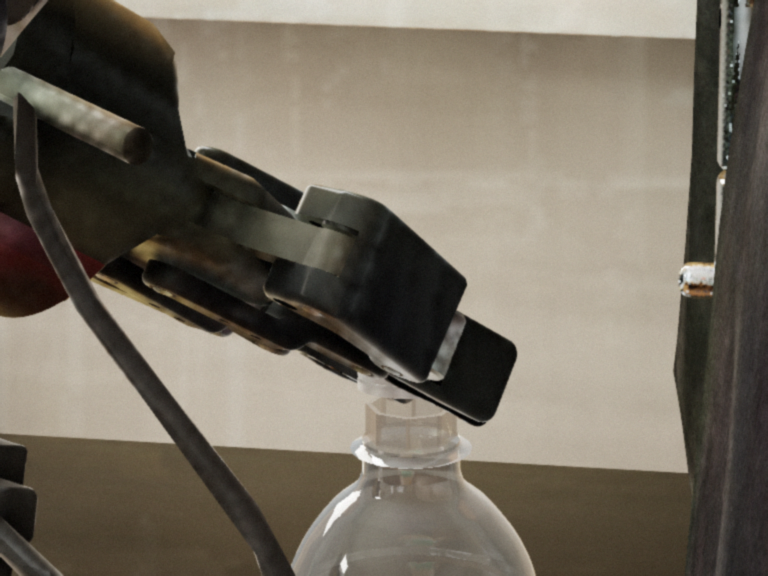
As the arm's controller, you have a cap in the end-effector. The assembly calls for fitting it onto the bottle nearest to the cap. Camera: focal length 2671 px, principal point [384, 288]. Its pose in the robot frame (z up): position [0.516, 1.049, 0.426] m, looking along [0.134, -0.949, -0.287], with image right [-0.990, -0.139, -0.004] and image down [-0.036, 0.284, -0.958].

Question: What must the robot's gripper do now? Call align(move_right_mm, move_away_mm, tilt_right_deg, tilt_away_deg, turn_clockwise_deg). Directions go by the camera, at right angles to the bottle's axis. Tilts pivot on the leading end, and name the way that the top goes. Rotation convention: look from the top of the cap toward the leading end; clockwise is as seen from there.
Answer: align(-0.8, 4.9, 1, -7, 0)
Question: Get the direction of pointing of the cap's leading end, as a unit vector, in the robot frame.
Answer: [-0.03, 0.11, -0.99]
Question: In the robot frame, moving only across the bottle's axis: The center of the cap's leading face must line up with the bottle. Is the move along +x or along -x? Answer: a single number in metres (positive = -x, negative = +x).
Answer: -0.0014
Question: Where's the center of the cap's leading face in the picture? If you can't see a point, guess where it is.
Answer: [414, 387]
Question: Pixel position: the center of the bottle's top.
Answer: [410, 404]
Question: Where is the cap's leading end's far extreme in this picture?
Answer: [414, 375]
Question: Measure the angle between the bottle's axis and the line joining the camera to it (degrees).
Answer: 70.9
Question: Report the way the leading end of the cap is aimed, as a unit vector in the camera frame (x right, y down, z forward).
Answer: [0.02, 0.98, 0.17]
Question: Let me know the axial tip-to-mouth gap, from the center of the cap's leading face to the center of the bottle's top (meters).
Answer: 0.0062
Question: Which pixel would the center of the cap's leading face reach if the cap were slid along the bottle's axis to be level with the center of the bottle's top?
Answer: [414, 410]
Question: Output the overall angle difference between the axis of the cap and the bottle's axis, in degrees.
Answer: 6.8
